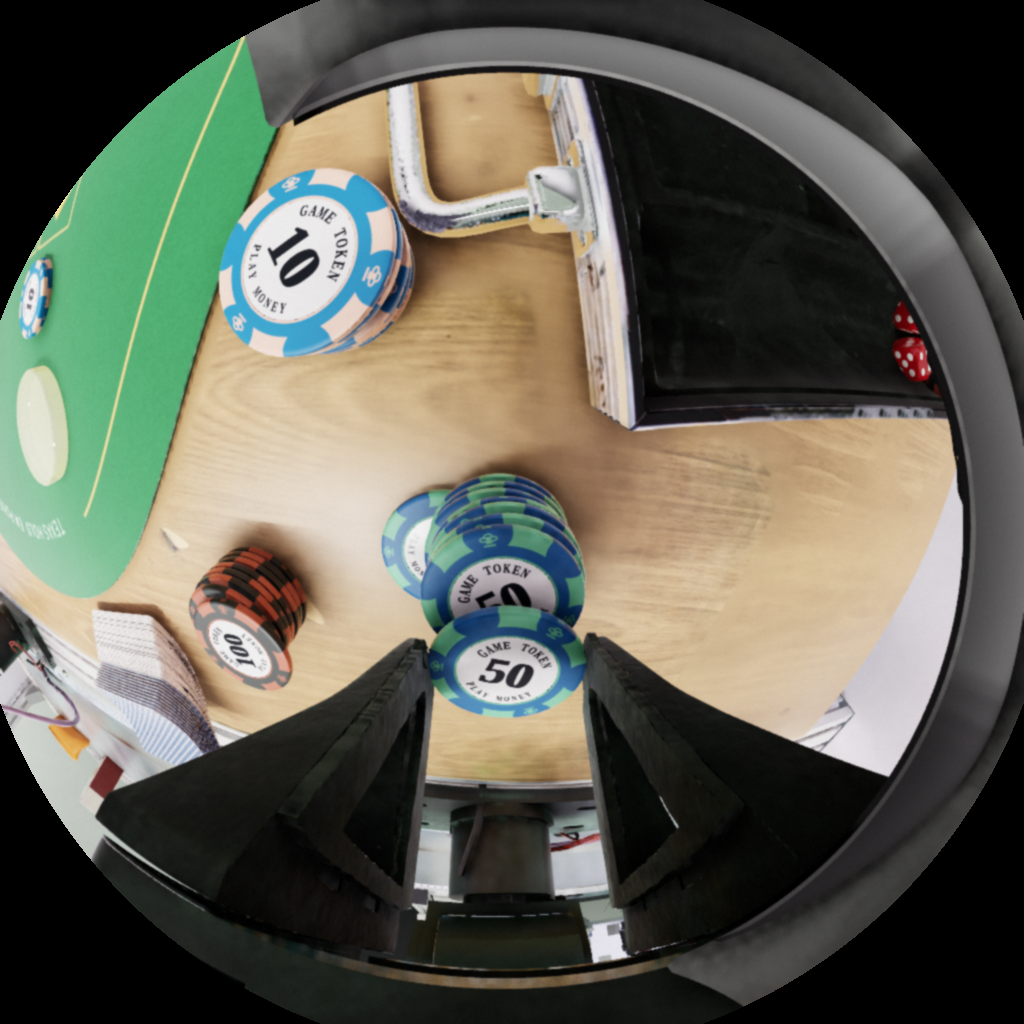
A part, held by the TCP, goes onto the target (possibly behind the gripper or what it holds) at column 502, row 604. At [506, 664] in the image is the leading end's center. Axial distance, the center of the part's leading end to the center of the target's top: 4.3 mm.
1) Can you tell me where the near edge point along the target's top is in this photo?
[500, 529]
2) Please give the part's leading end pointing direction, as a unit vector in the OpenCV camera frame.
[-0.03, -0.40, 0.92]
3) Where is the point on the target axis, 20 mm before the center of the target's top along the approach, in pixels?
[504, 666]
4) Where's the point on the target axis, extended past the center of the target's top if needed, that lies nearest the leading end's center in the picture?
[503, 616]
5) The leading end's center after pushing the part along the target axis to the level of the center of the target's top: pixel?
[506, 653]
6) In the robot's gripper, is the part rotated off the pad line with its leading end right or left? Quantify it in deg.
1° left
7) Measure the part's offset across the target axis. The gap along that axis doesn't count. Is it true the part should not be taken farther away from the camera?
Yes
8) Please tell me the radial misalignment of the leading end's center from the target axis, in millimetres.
16.6
